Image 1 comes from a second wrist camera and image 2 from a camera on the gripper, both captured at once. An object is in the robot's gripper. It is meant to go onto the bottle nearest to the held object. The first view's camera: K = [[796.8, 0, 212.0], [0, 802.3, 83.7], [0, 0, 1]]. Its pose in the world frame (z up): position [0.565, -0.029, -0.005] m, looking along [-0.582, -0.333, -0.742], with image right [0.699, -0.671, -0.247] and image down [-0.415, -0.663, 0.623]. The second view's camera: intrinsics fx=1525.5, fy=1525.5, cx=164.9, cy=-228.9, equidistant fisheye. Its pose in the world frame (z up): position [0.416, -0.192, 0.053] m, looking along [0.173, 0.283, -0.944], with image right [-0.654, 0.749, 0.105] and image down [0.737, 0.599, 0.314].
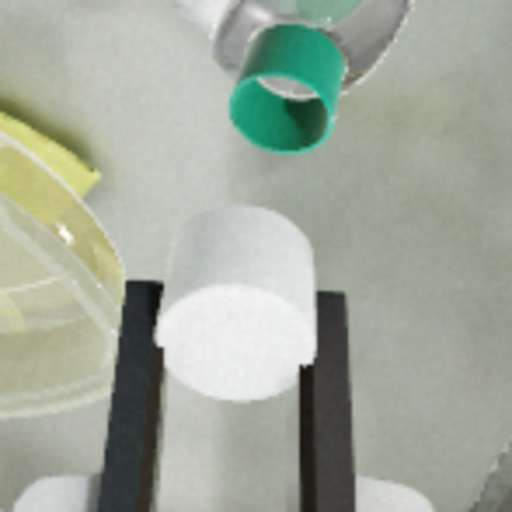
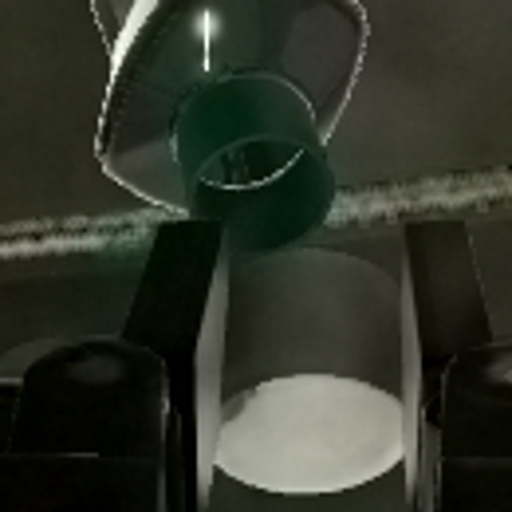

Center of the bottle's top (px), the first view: x=280, y=115
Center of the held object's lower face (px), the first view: x=241, y=261
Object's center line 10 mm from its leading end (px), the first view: x=237, y=306
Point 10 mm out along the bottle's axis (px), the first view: x=270, y=151
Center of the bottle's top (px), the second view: x=261, y=197
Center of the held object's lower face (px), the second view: x=304, y=315
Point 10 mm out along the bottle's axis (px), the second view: x=273, y=239
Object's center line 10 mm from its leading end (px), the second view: x=307, y=382
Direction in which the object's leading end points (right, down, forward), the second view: [0.04, -0.49, 0.87]
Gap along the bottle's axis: 31.4 mm
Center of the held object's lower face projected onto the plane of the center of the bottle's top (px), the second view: x=261, y=170
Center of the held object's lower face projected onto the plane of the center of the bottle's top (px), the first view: x=277, y=132
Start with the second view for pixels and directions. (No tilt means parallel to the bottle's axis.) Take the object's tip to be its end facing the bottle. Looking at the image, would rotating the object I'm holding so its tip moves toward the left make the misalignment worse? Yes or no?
No
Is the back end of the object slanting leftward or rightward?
It slants leftward.
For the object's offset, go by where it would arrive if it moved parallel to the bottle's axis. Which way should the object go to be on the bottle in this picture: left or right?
left
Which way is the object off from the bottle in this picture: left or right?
right
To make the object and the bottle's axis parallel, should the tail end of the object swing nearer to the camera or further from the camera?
Nearer
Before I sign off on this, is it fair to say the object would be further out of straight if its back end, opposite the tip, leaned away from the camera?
Yes
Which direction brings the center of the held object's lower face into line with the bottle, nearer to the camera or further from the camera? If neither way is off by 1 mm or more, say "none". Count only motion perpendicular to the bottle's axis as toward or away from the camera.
Further
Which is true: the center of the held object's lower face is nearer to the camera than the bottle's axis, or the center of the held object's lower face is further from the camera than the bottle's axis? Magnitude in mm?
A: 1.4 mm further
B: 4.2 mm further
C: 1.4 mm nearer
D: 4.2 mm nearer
D
